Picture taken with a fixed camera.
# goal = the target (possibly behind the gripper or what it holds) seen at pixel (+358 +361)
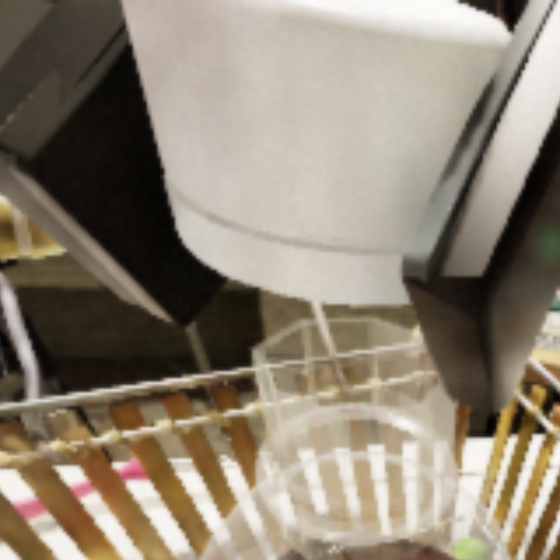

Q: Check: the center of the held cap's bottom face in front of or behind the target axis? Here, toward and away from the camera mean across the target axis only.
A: in front
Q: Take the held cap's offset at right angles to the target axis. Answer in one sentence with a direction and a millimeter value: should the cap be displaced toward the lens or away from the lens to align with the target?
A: It should be displaced 6.9 mm away from the lens.
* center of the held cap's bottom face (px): [350, 234]
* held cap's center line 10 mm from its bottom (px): [340, 121]
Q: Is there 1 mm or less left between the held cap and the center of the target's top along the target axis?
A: no
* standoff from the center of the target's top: 19.1 mm
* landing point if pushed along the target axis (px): [358, 390]
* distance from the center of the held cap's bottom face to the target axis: 6.9 mm
